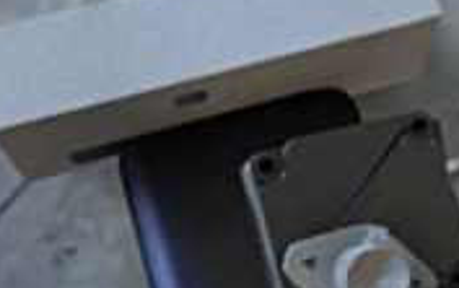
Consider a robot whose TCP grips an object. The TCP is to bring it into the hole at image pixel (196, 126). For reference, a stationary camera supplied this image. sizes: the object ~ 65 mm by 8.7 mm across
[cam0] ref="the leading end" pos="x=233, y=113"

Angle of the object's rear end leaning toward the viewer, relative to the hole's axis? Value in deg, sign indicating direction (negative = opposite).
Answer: +1
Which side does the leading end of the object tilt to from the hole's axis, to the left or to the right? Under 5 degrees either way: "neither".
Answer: neither
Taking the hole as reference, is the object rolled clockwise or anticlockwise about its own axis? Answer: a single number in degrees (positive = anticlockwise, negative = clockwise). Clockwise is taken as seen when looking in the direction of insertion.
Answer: -1
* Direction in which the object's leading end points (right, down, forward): [-0.32, -0.90, 0.30]
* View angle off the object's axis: 70 degrees
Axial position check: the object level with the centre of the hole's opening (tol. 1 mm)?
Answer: Yes
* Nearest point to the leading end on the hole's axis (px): x=196, y=126
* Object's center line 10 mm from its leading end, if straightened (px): x=243, y=147
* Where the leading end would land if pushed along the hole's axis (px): x=233, y=112
